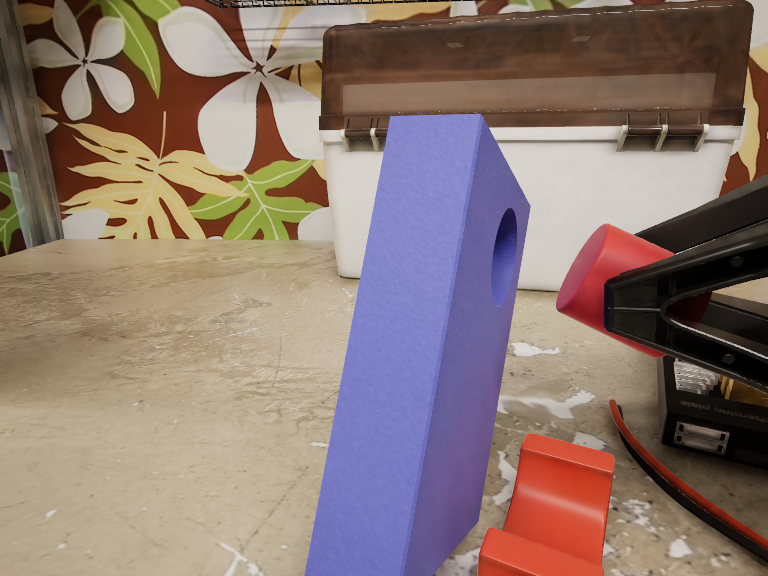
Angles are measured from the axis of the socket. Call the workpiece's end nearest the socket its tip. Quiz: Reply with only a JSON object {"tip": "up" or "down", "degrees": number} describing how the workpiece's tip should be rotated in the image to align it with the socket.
{"tip": "down", "degrees": 20}
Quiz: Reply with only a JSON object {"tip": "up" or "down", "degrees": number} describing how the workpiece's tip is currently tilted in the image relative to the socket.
{"tip": "up", "degrees": 20}
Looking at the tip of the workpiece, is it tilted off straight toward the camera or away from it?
Toward
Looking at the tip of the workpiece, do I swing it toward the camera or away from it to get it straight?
Away
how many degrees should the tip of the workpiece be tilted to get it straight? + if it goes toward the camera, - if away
-16°
